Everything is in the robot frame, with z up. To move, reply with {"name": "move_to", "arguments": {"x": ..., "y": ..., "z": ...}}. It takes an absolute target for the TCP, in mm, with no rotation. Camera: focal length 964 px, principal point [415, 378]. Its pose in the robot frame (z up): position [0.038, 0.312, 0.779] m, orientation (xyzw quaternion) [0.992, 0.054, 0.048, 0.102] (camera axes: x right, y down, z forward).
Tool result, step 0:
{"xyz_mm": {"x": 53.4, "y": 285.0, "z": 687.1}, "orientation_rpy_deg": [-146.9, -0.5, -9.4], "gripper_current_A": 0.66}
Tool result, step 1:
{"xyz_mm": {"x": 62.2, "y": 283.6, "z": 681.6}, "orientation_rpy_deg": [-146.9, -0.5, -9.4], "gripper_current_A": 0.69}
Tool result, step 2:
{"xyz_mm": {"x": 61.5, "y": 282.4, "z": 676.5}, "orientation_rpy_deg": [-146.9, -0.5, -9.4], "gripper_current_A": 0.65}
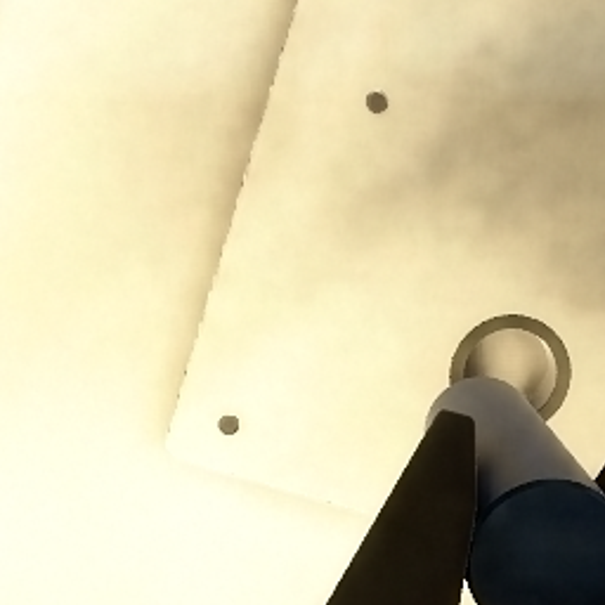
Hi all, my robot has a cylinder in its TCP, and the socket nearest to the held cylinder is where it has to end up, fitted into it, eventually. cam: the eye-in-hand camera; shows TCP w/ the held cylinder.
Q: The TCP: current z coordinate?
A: 676.5 mm

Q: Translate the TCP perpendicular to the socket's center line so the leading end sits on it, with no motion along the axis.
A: {"name": "move_to", "arguments": {"x": 72.3, "y": 284.2, "z": 676.5}}

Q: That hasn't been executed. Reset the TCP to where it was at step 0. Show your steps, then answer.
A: Now at {"x": 61.5, "y": 282.4, "z": 676.5}
Move by {"x": -8.1, "y": 2.6, "z": 10.6}
x: 61.5 - 8.1 = 53.4
y: 282.4 + 2.6 = 285.0
z: 676.5 + 10.6 = 687.1
Final answer: {"name": "move_to", "arguments": {"x": 53.4, "y": 285.0, "z": 687.1}}
